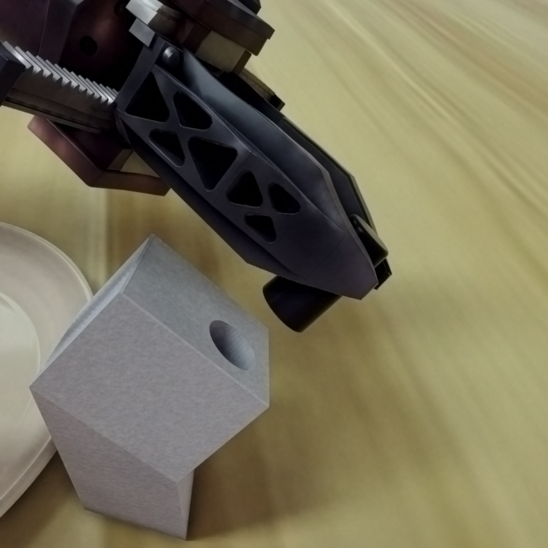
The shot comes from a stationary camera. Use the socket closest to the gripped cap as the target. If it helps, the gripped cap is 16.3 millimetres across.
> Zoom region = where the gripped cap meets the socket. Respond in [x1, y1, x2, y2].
[200, 180, 430, 410]
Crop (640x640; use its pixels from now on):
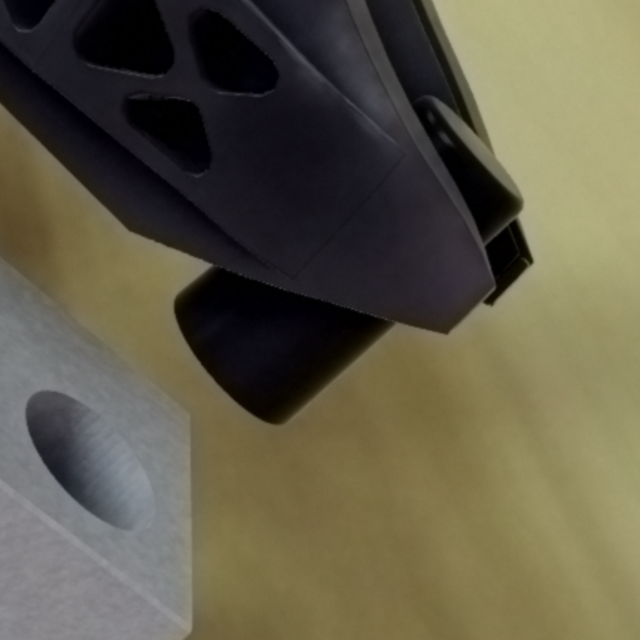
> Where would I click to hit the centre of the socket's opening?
(92, 459)
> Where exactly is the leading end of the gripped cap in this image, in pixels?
(232, 358)
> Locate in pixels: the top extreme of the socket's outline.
(34, 393)
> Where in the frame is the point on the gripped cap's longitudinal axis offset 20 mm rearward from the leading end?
(389, 224)
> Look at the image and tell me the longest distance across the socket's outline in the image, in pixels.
175
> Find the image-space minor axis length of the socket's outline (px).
77
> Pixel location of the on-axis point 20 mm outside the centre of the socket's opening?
(233, 331)
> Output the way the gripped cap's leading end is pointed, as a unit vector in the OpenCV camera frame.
[-0.71, 0.63, 0.30]
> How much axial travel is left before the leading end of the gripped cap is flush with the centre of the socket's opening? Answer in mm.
18.3 mm
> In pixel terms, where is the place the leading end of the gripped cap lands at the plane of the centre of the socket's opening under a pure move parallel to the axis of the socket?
(102, 474)
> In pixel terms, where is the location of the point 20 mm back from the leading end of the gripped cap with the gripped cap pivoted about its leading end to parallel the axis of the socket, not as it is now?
(386, 220)
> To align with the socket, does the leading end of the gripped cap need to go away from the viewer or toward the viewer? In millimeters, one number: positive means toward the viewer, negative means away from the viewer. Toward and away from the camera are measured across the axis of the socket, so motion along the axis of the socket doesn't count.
-0.6
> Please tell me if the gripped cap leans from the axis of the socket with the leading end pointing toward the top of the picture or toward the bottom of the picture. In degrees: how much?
1° up
